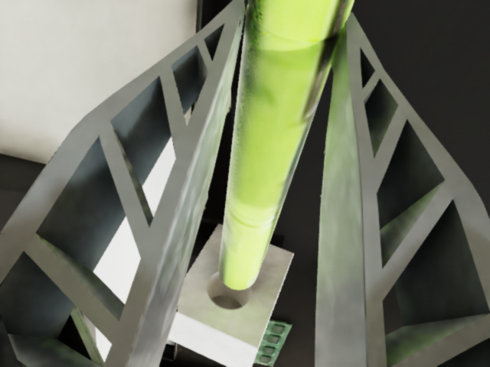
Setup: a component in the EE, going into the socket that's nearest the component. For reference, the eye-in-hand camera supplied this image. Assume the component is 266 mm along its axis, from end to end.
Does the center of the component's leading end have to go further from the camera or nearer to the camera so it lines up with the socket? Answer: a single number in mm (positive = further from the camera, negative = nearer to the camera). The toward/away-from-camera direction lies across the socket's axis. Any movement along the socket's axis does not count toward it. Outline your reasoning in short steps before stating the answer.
Leading end at [238, 271], socket at [229, 288]
Gap along the axis ≈ 6.0 mm
Pushed straight in, it lands at [236, 279]
Its miss has a component of 11.4 px further from the camera
Scale that way ≈ 1.77 px/mm
Offset = 11.4 / 1.77 = 6.4 mm
So: -6.4

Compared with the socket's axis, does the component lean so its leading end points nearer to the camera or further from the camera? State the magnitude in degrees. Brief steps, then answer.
If it were straight, the component would be seen about 36° from end-on
It's seen about 21° from end-on
Its back end leans 36 - 21 = 15° nearer to the camera, so its leading end points further from the camera
So: 15 degrees further

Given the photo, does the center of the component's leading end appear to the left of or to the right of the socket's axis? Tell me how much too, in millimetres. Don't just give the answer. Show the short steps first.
Leading end at [238, 271], socket at [229, 288]
Gap along the axis ≈ 6.0 mm
Pushed straight in, it lands at [236, 279]
Its miss has a component of 5.1 px to the right
Scale that way ≈ 2.08 px/mm
Offset = 5.1 / 2.08 = 2.5 mm
So: 2.5 mm right
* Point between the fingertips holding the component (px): [288, 35]
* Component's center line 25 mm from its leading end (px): [243, 250]
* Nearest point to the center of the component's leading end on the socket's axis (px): [230, 281]
